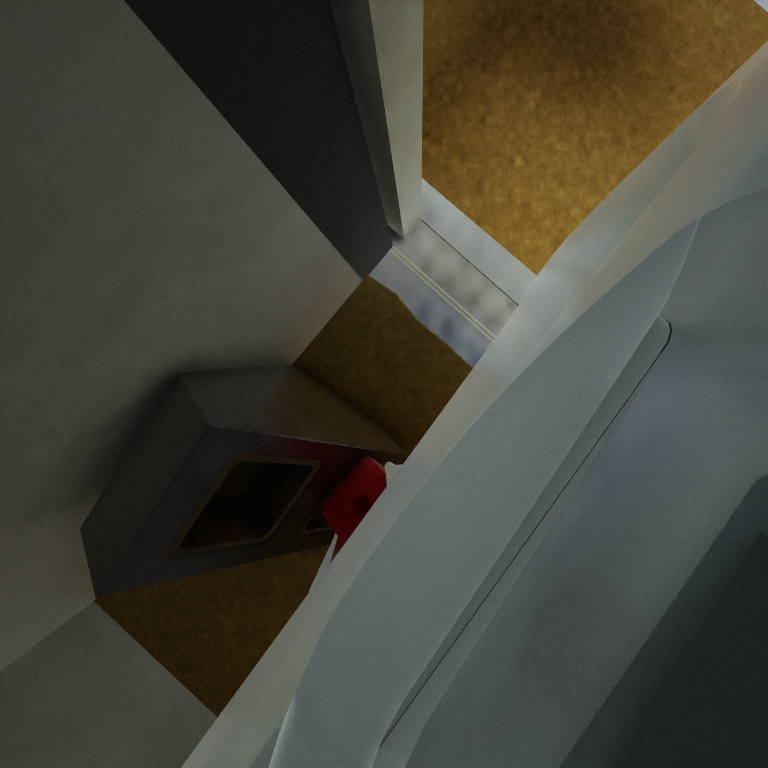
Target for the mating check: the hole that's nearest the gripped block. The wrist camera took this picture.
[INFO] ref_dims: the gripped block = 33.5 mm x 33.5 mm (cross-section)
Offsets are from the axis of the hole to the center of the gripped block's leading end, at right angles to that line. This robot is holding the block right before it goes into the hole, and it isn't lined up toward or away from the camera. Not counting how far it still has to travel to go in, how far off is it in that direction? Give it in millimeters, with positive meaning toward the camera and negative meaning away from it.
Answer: +11.8 mm

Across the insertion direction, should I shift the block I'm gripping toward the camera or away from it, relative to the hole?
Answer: I should shift it away from the camera.

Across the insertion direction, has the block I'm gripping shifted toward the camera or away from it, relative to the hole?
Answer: It has shifted toward the camera.

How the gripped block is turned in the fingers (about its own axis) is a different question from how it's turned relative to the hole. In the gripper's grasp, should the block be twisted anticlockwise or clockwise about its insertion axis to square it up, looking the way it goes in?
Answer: Anticlockwise

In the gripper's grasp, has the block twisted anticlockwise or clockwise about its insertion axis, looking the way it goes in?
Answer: Clockwise

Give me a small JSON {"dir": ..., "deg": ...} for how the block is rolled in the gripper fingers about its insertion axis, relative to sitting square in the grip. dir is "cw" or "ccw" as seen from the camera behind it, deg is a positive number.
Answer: {"dir": "cw", "deg": 6}

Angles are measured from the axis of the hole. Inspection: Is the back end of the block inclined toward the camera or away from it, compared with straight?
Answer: The back end is inclined 9° toward the camera.

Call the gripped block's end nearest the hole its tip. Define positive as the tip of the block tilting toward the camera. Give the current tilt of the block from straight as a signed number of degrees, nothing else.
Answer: -9

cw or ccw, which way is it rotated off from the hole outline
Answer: cw

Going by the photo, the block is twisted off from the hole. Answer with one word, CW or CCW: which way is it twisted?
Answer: CW

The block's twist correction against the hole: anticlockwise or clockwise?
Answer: The twist correction is anticlockwise.

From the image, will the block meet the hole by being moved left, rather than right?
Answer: Yes

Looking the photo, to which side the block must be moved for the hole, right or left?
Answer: Left
